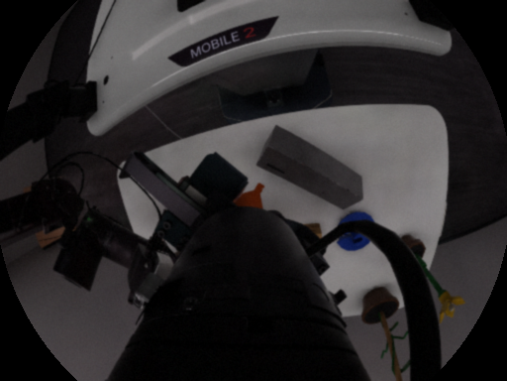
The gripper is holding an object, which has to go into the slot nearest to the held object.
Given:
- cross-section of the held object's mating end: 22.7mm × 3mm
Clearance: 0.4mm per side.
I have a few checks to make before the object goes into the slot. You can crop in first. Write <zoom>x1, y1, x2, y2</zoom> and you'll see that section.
<zoom>210, 130, 310, 230</zoom>
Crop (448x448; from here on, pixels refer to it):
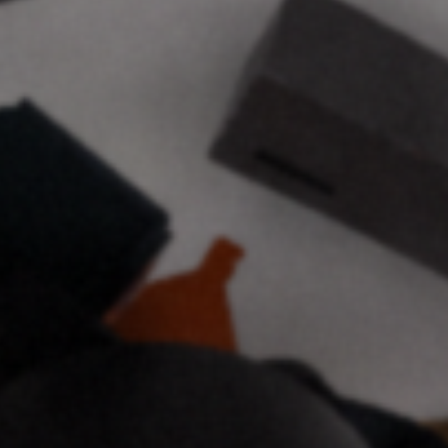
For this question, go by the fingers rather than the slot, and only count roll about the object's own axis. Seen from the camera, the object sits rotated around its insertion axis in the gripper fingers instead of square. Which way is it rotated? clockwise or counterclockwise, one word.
counterclockwise
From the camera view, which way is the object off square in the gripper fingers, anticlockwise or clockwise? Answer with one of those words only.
anticlockwise
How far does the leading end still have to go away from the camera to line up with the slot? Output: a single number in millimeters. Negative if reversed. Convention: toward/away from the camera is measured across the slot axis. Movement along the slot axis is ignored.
-6
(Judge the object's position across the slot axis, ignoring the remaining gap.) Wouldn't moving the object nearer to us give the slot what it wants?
Yes
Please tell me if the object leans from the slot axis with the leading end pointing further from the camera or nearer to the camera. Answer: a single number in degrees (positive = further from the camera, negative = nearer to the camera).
+3
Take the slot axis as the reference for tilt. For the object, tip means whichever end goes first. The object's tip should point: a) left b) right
a
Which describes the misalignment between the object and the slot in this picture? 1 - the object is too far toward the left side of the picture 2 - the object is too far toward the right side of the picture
1
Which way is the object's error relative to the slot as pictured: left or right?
Left
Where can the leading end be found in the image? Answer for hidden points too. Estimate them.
(231, 244)
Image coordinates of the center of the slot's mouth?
(294, 172)
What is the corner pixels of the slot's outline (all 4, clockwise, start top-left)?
(257, 148), (338, 189), (331, 196), (251, 156)
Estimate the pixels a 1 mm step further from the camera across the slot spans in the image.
2.5
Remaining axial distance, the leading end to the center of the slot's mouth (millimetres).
23 mm
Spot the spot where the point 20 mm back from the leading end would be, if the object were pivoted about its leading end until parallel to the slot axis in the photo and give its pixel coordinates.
(207, 312)
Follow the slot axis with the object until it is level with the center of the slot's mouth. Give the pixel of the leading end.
(255, 176)
